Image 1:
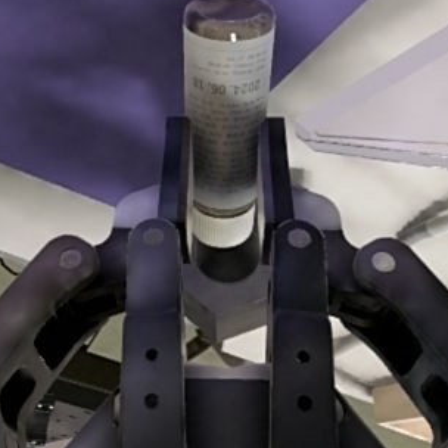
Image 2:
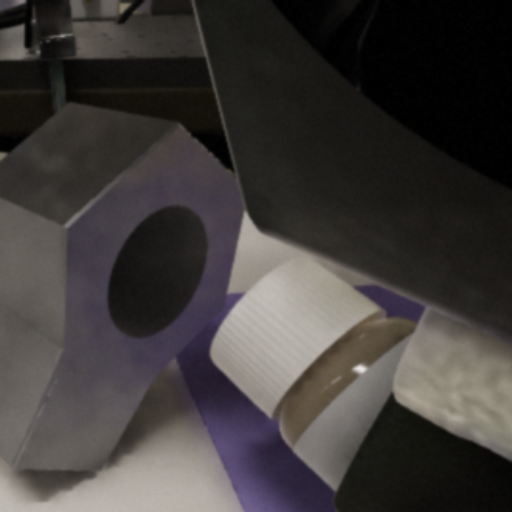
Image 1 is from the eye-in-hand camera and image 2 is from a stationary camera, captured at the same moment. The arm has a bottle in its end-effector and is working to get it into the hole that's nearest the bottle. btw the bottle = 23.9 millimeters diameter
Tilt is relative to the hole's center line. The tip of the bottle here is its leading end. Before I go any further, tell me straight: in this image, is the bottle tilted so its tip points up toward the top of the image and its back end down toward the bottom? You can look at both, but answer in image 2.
Yes

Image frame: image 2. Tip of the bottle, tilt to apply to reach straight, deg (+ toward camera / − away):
-9°

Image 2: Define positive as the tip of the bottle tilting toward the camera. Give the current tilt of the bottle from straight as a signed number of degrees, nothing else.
9

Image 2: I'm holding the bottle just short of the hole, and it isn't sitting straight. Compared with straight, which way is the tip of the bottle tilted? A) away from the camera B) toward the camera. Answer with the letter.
B

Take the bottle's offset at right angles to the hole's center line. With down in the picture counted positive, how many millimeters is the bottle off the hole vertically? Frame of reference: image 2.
-1.3 mm

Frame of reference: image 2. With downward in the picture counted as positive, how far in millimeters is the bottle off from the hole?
-1.3 mm

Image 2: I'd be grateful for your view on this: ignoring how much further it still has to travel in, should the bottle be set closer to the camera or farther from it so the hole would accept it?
closer
